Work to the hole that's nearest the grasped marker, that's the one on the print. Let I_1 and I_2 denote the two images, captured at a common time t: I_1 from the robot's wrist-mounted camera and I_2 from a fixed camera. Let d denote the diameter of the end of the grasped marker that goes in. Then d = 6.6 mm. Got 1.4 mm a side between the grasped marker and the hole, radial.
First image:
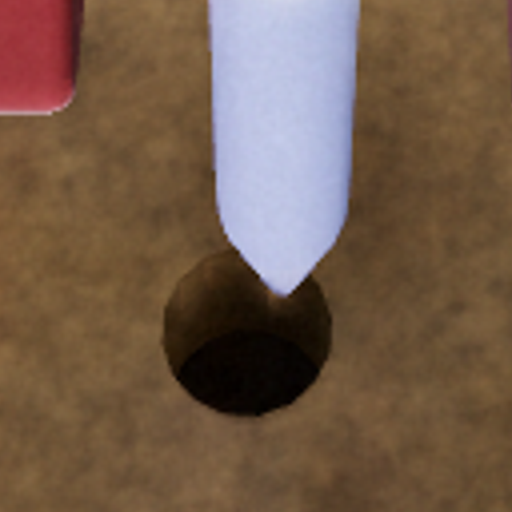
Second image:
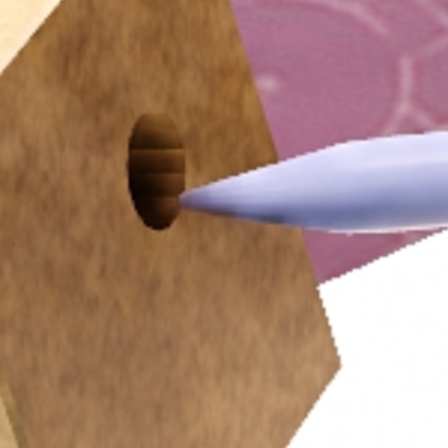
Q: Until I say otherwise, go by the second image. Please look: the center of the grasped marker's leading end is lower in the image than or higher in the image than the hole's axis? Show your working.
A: Leading end at (184, 202), hole at (156, 169)
Gap along the axis ≈ 2.6 mm
Pushed straight in, it lands at (154, 203)
Its miss has a component of 34.5 px down in the image
Scale that way ≈ 13.09 px/mm
Offset = 34.5 / 13.09 = 2.6 mm
So: lower

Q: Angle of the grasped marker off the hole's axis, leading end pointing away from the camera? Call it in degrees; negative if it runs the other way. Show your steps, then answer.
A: If it were straight, the grasped marker would be seen about 62° from end-on
It's seen about 60° from end-on
Its rear end leans 62 - 60 = 2° closer to the camera, so its leading end points farther from the camera
So: +2

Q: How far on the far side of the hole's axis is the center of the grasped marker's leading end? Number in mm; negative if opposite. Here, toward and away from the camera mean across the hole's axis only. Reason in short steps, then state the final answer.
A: The second image: leading end at (184, 202), hole at (156, 169)
The first image: leading end at (282, 280), hole at (247, 330)
Let g be the gap along the axis, d the offset away from the second image's camera, and s the offset downward in the second image
s ≈ 2.6 mm
In the second image it looks 2.0 mm out along the axis: 0.88 g + 0.48 d = 2.0
In the first image it looks 2.0 mm across the axis (right is positive): -0.82 d + 0.57 s = 2.0
Solving: g = 2.6 mm, d = -0.6 mm
So: -0.6
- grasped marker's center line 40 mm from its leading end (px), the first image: (284, 35)
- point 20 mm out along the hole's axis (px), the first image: (245, 201)
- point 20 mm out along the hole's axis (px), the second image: (391, 159)
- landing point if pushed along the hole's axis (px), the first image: (282, 296)
